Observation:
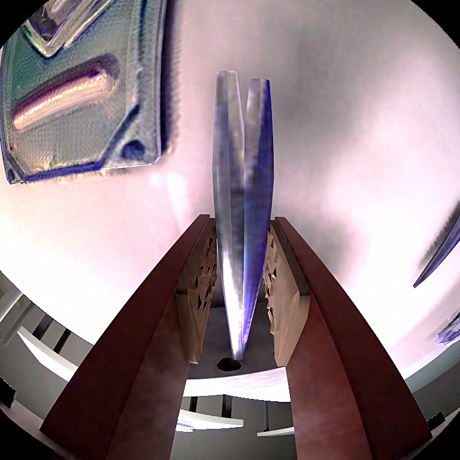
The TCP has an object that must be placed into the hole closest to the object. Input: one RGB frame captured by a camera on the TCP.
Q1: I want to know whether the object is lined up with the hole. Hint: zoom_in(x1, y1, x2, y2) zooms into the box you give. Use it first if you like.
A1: zoom_in(170, 300, 270, 400)
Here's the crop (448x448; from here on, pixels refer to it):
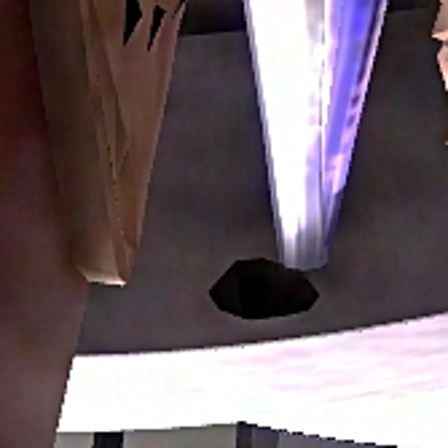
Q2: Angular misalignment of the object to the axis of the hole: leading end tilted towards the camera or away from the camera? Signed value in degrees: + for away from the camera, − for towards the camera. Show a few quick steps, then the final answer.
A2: Leading end at (303, 260)
30 mm back along its center line: (309, 118)
If it were straight, that would be at (308, 136)
The difference has a component of 18.5 px away from the camera
At about 8.02 px/mm, that's 18.5 / 8.02 = 2.3 mm
Its back end leans asin(2.3 / 30) = 4° that way, so its leading end points towards the camera
So: -4
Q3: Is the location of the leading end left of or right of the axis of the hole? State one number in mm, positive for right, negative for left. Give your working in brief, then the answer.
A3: Leading end at (303, 260), hole at (262, 287)
Gap along the axis ≈ 0.1 mm
Pushed straight in, it lands at (303, 260)
Its miss has a component of 41.2 px right
Scale that way ≈ 8.17 px/mm
Offset = 41.2 / 8.17 = 5.0 mm
So: 5.0
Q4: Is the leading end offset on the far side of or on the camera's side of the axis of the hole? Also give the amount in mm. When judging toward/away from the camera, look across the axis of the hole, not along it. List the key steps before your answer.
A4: Leading end at (303, 260), hole at (262, 287)
Gap along the axis ≈ 0.1 mm
Pushed straight in, it lands at (303, 260)
Its miss has a component of 26.9 px away from the camera
Scale that way ≈ 6.93 px/mm
Offset = 26.9 / 6.93 = 3.9 mm
So: 3.9 mm to the far side
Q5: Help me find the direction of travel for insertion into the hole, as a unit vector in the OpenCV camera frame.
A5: [0.01, 0.88, 0.48]
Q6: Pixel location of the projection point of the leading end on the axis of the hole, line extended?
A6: (262, 287)
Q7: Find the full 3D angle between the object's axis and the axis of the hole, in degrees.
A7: 4
